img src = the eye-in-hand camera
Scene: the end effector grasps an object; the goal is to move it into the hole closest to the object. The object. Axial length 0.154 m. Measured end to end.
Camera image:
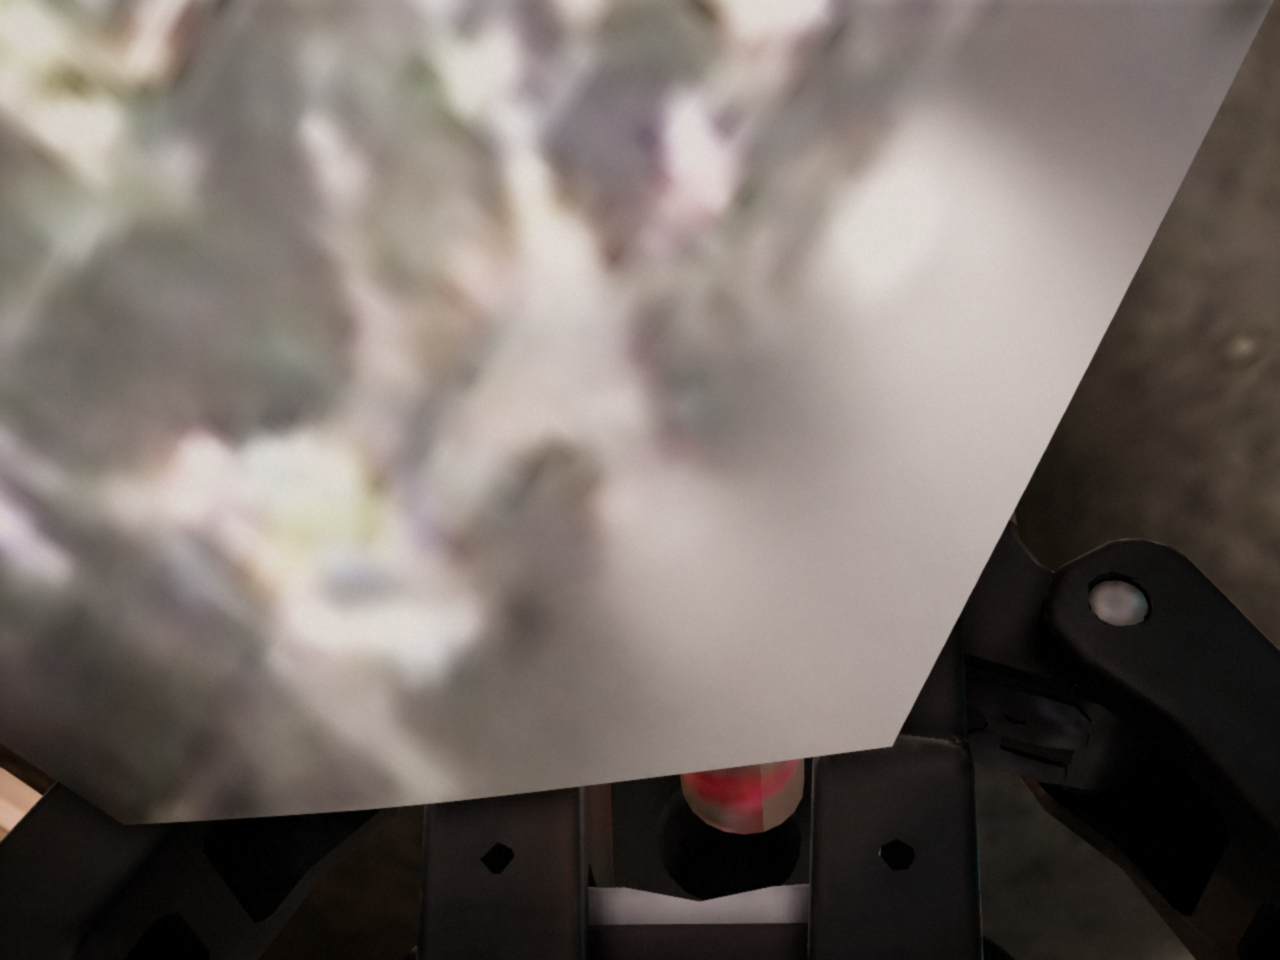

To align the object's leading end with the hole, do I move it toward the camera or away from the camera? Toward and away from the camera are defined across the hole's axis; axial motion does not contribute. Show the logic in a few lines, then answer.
Leading end at [742, 780], hole at [728, 836]
Gap along the axis ≈ 3.8 mm
Pushed straight in, it lands at [743, 790]
Its miss has a component of 43.6 px away from the camera
Scale that way ≈ 6.06 px/mm
Offset = 43.6 / 6.06 = 7.2 mm
Answer: toward
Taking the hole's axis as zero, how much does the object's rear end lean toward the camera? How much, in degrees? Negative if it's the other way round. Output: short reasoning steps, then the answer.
If it were straight, the object would be seen about 24° from end-on
It's seen about 31° from end-on
Its rear end leans 31 - 24 = 7° away from the camera, so its leading end points toward the camera
Answer: -7
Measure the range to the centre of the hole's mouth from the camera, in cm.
23.7 cm
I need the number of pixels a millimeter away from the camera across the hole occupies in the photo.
6.2
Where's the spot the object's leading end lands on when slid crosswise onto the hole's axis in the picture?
[726, 827]
